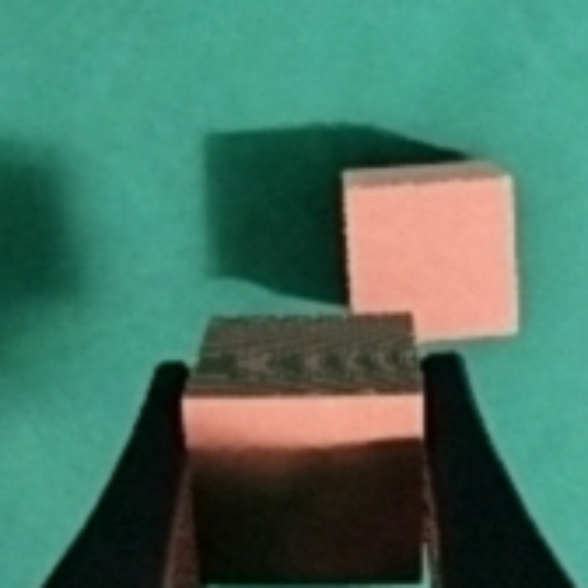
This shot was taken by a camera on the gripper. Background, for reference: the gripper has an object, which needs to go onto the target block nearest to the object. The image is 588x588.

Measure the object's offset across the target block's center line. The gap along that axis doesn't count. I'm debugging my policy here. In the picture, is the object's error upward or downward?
Downward
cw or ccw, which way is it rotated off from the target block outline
cw
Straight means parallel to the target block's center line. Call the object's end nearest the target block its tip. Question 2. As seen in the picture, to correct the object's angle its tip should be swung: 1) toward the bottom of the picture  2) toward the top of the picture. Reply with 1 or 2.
1
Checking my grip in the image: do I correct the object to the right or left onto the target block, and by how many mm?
Right, 20.7 mm
